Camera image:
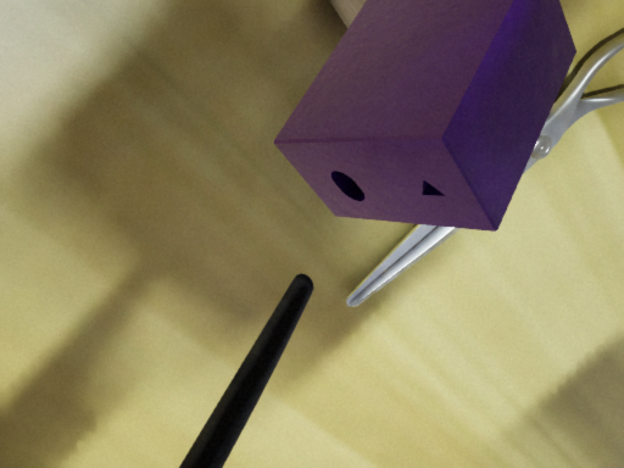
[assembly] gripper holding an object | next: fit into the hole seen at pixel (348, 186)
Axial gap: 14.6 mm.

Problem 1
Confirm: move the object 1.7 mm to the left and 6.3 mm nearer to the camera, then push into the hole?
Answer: Yes. It's already straight, so go ahead.
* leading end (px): (308, 276)
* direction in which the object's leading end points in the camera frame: [0.47, -0.81, 0.36]
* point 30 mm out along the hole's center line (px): (253, 349)
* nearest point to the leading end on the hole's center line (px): (305, 260)
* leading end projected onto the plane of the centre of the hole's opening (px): (348, 206)
